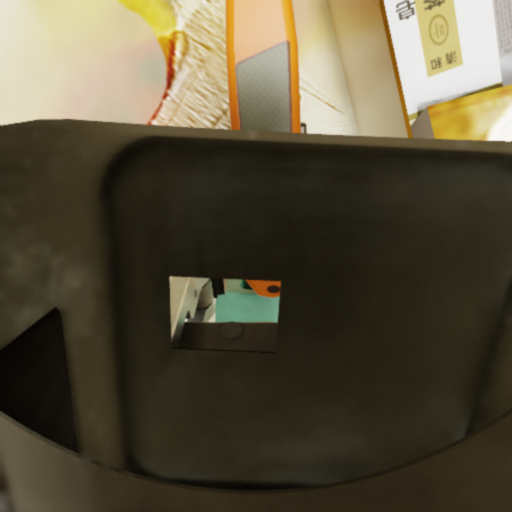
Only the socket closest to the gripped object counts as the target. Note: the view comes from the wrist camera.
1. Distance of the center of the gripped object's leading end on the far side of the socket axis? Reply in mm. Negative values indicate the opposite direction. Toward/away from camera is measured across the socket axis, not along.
-19.5

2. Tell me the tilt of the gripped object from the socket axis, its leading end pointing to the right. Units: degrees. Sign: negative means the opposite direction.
5

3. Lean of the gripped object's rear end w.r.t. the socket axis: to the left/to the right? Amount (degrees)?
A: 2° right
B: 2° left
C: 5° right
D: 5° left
D

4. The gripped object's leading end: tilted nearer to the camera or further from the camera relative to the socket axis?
Further

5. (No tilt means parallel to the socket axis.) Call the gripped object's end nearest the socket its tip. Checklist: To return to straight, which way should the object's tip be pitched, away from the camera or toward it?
The tip should be pitched 11° toward the camera.

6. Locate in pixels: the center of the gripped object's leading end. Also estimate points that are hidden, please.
(270, 291)

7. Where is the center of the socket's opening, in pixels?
(270, 284)

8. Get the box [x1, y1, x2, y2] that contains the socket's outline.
[240, 275, 300, 293]

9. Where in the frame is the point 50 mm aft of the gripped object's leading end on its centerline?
(267, 210)

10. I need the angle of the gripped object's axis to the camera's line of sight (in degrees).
54°

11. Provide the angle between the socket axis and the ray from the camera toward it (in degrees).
66°

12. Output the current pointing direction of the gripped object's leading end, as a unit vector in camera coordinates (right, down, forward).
[0.06, 0.87, 0.50]

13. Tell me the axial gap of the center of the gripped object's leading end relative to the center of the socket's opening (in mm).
4.0 mm

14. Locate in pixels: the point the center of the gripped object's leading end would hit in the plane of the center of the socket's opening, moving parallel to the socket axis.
(270, 297)

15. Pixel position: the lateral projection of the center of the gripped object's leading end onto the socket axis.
(271, 278)
